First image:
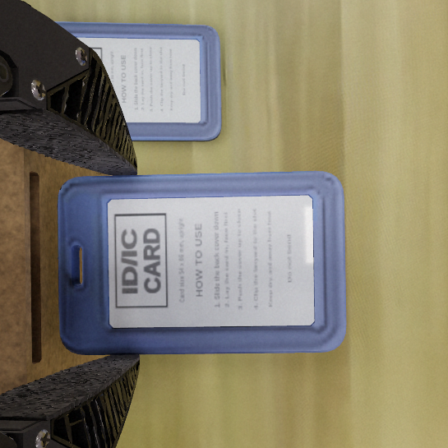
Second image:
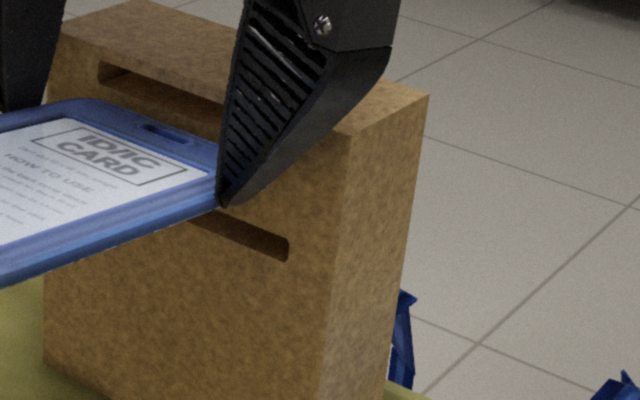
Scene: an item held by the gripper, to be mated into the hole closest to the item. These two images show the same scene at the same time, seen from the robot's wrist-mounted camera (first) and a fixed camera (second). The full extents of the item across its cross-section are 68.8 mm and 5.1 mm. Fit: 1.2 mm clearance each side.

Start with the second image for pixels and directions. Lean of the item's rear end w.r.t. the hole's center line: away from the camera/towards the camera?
towards

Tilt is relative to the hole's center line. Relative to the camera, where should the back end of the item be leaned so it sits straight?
Away from the camera

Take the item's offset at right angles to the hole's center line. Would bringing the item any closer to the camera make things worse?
No

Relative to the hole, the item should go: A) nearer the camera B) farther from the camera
A

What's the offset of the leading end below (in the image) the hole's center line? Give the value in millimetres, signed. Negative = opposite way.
6.3

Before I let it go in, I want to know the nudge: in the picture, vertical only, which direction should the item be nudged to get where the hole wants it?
Up

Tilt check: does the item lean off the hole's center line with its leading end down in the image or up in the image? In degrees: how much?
5.2° down

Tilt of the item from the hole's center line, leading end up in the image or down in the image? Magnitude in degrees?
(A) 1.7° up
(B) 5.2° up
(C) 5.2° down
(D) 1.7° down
C
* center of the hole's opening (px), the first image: (35, 267)
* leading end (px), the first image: (60, 266)
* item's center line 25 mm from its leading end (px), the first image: (123, 265)
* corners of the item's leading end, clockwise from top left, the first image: (55, 187), (62, 189), (64, 342), (57, 344)
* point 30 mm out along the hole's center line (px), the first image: (118, 266)
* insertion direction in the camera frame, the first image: [-1.00, 0.01, -0.08]
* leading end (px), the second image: (181, 137)
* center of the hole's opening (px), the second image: (194, 107)
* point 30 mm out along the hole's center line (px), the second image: (123, 137)
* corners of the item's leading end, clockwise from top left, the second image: (99, 97), (271, 163), (268, 181), (97, 113)
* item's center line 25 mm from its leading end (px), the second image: (122, 154)
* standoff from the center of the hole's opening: 5.7 mm
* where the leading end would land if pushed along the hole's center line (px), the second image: (194, 131)
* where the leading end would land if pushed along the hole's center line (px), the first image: (44, 266)
